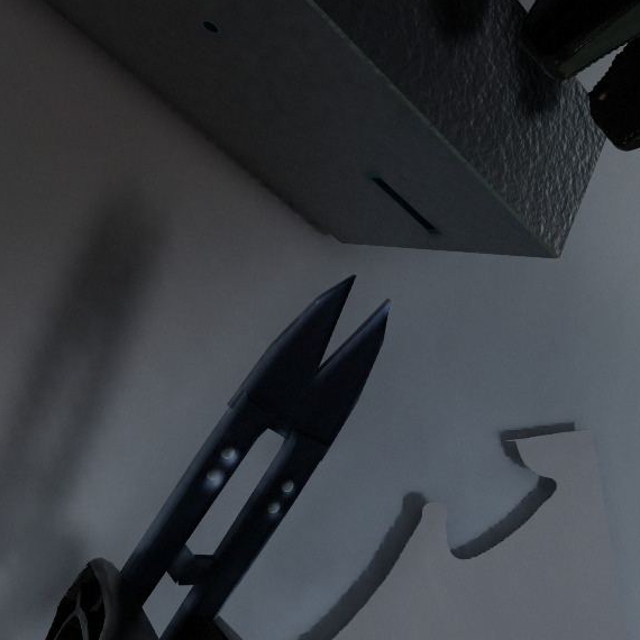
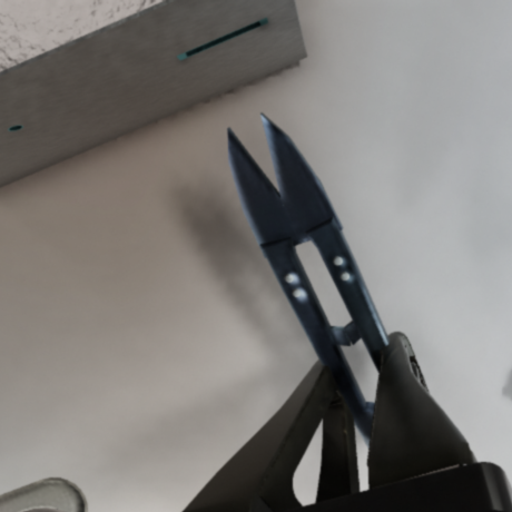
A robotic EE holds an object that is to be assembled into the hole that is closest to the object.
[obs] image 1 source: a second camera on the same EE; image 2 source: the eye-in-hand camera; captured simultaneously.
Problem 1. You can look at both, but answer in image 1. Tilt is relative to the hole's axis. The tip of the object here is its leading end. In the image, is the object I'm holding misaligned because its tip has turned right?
Yes
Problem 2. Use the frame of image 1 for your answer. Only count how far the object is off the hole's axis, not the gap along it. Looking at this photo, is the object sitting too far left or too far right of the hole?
It's sitting too far right.
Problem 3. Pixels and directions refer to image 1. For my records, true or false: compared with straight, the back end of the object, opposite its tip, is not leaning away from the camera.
False
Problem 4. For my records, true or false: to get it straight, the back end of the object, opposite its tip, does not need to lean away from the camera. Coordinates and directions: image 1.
True
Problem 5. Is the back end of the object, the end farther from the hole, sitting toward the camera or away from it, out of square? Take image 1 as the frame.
Away from it
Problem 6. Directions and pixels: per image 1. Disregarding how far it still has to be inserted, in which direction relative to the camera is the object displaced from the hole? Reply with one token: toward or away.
toward
